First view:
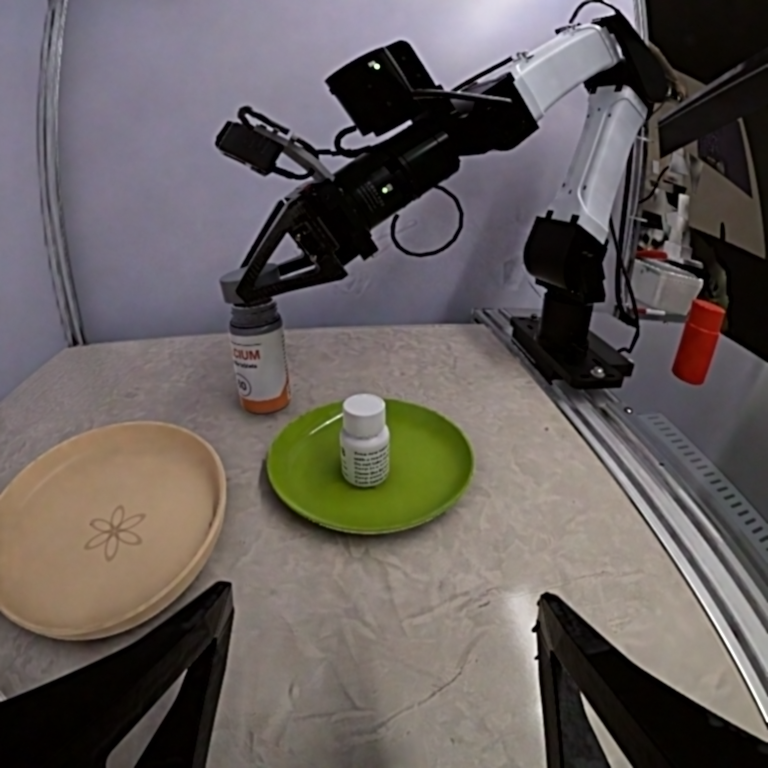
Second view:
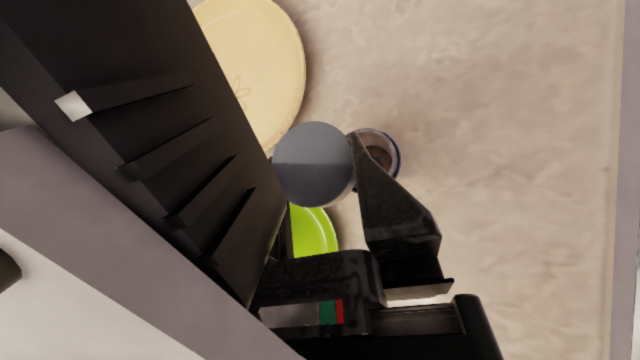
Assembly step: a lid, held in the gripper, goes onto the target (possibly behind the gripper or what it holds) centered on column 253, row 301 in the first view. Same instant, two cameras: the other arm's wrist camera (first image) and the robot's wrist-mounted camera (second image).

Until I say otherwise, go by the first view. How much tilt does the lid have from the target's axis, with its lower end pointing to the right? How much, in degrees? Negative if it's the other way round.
+7

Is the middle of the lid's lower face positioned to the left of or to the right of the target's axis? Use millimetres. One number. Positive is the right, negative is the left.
+0.7

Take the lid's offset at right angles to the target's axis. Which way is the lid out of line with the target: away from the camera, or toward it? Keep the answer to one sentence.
It is out of line toward the camera.
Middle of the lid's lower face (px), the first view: (252, 292)
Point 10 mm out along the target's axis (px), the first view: (251, 290)
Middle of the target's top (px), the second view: (364, 159)
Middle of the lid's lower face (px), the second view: (319, 168)
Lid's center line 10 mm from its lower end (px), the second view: (314, 165)
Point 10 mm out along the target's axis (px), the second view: (362, 157)
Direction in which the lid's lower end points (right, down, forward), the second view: [0.30, 0.11, 0.95]
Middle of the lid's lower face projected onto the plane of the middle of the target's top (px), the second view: (325, 169)
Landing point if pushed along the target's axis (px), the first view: (254, 309)
